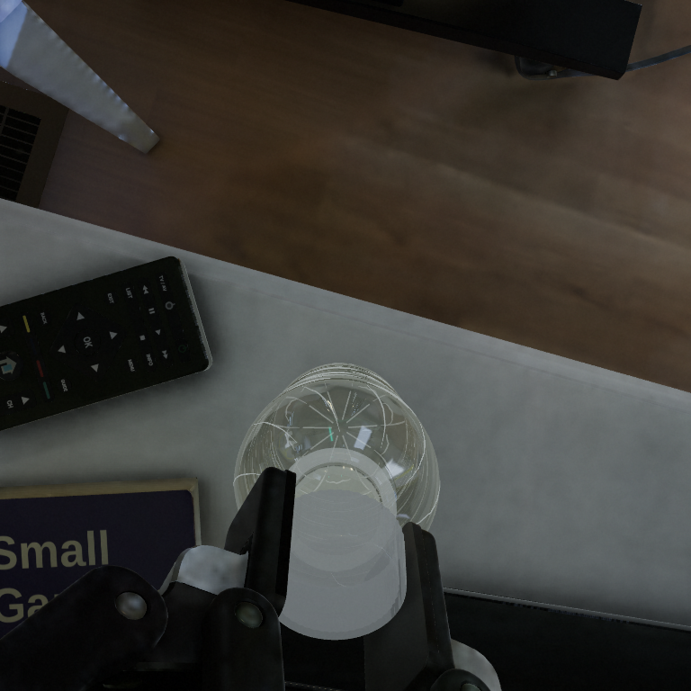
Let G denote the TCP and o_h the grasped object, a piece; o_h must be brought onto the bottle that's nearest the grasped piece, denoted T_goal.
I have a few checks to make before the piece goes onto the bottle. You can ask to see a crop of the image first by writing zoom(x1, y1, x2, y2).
zoom(220, 390, 490, 660)
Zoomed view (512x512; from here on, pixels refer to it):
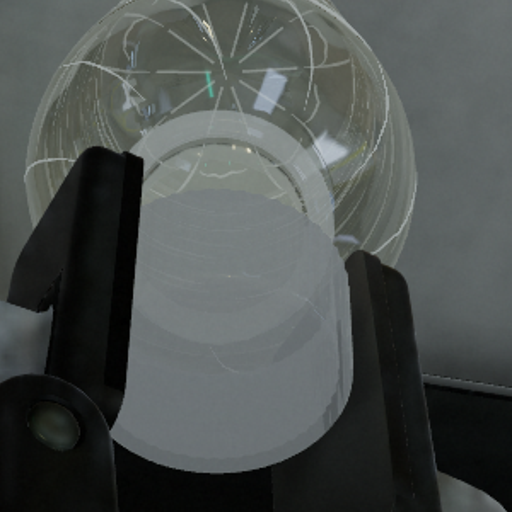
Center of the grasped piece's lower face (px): (217, 290)
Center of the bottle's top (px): (216, 252)
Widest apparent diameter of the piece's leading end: 264 px
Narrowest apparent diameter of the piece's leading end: 198 px
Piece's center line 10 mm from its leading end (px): (215, 357)
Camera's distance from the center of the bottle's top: 19.6 cm
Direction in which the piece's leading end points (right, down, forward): [0.01, -0.48, 0.88]
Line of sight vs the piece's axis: 43°
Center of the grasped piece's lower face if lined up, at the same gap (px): (213, 308)
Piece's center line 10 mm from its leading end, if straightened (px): (215, 316)
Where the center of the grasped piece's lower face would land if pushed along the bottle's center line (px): (219, 236)

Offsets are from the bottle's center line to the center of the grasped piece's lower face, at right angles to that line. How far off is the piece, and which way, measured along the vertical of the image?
2 mm toward the top

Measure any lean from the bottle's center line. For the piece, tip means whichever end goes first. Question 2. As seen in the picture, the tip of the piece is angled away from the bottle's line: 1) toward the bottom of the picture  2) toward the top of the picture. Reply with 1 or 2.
2

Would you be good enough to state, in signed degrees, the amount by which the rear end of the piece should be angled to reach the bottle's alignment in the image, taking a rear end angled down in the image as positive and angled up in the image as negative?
-28°
